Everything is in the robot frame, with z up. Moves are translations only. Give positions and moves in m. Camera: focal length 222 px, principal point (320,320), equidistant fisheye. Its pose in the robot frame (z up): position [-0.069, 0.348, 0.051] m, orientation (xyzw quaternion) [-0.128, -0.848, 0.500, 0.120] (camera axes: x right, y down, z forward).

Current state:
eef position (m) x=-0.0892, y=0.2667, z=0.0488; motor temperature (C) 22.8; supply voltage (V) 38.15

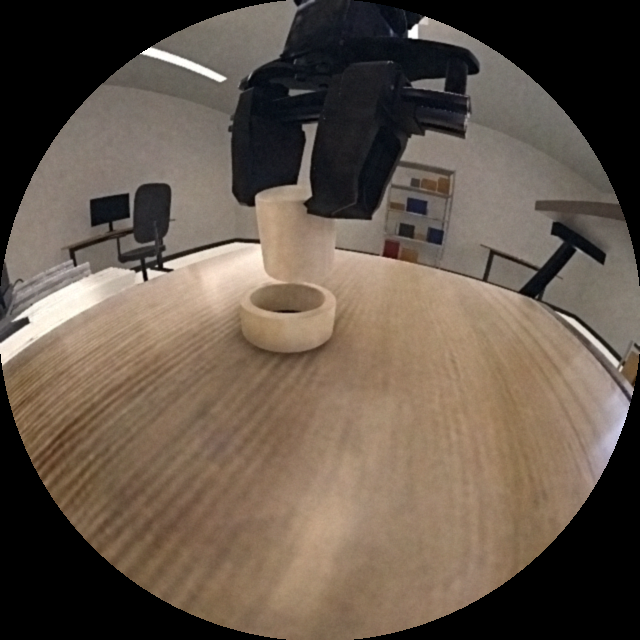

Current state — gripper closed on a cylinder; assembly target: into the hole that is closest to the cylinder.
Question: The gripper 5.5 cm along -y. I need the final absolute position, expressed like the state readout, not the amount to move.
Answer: x=-0.0892, y=0.2117, z=0.0488
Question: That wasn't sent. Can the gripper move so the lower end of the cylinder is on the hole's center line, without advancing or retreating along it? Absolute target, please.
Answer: x=-0.0844, y=0.2685, z=0.0488
